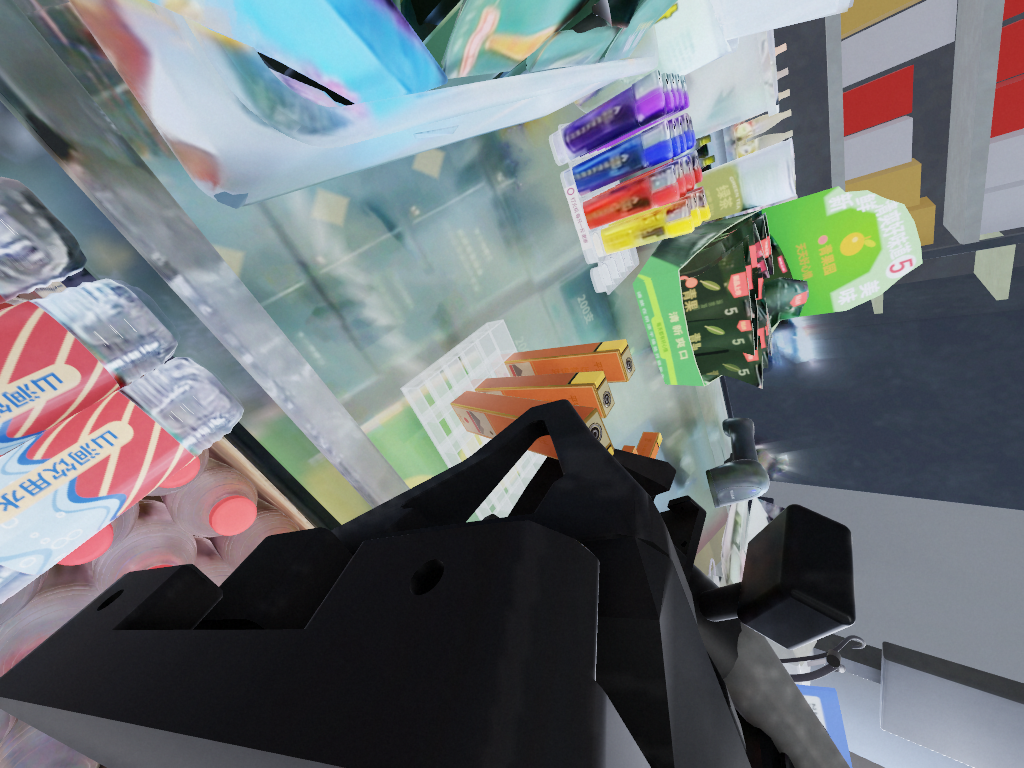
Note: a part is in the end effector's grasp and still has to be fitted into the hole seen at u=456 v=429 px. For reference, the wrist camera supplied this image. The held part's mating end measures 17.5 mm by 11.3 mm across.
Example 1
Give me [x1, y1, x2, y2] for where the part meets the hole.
[410, 350, 580, 520]
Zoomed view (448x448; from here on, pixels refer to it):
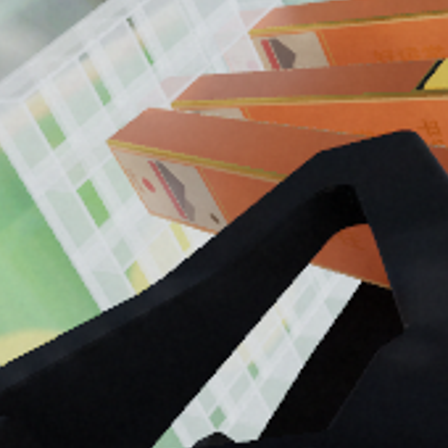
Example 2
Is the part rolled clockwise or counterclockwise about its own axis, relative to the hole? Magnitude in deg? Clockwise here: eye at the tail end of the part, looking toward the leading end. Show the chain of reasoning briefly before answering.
Across its leading end, its midline runs from (126, 179) to (171, 142)
Matched to the hole, that would run from (126, 178) to (171, 143)
So it's rolled about 1° counterclockwise
Final answer: 1° counterclockwise
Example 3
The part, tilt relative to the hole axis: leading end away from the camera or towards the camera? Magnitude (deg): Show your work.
If it were straight, the part would be seen about 42° from end-on
It's seen about 31° from end-on
Its tail end leans 42 - 31 = 11° towards the camera, so its leading end points away from the camera
Final answer: 11° away
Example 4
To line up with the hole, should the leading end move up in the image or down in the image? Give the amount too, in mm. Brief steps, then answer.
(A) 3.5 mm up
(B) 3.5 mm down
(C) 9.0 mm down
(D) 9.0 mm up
Leading end at (149, 160), hole at (122, 208)
Gap along the axis ≈ 5.9 mm
Pushed straight in, it lands at (128, 160)
Its miss has a component of 48.2 px up in the image
Scale that way ≈ 5.35 px/mm
Offset = 48.2 / 5.35 = 9.0 mm
Final answer: C
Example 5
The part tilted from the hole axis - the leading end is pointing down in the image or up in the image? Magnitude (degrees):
6° up
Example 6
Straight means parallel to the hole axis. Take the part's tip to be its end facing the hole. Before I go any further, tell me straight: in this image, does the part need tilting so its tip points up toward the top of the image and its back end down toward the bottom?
No
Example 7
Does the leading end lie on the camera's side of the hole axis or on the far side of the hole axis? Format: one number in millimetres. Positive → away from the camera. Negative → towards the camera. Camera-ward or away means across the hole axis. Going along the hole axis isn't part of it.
+0.6
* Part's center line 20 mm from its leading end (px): (208, 174)
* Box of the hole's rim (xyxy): [76, 147, 164, 269]
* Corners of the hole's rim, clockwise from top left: (76, 190), (122, 147), (164, 224), (122, 269)
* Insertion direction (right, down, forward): [-0.75, 0.03, 0.66]
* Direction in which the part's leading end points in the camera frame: [-0.60, -0.05, 0.80]
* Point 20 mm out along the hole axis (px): (197, 213)
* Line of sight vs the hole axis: 40°
